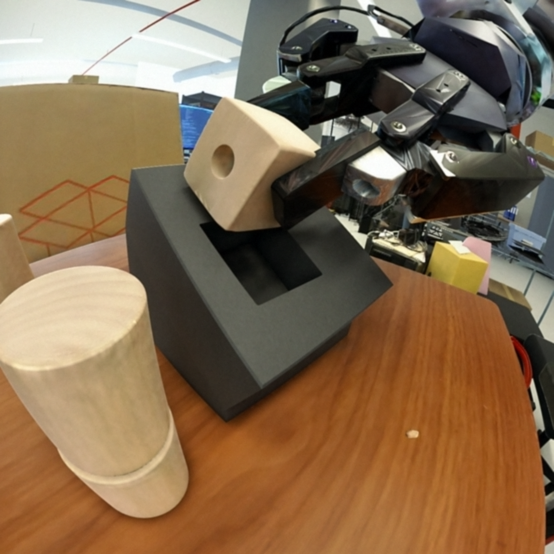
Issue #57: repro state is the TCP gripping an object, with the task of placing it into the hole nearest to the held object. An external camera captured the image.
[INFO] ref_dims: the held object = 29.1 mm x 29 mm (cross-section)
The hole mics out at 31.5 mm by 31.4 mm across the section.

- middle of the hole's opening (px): (264, 250)
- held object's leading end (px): (234, 201)
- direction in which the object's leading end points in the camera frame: [-0.52, 0.61, 0.60]
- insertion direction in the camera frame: [-0.44, 0.58, 0.69]
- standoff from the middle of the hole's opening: 3 mm
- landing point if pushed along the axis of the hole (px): (231, 207)
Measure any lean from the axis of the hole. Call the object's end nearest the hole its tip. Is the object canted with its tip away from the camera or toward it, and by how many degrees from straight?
Tip toward the camera, 5.7°
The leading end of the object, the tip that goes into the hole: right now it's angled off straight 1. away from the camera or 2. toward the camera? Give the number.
2
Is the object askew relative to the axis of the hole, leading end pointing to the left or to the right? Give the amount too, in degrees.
left, 4.3°
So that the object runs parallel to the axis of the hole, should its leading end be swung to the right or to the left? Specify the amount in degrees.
right, 4.3°
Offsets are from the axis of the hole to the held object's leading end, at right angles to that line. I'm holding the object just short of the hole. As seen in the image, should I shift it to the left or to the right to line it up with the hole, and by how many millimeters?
To the right, 16 mm
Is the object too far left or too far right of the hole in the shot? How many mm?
Left, 16 mm
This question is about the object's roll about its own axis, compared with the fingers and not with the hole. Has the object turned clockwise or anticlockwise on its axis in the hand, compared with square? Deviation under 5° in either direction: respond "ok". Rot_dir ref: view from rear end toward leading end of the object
ok
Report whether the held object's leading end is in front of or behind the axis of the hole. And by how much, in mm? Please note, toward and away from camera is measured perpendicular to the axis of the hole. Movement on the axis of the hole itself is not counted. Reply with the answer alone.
behind, 12 mm
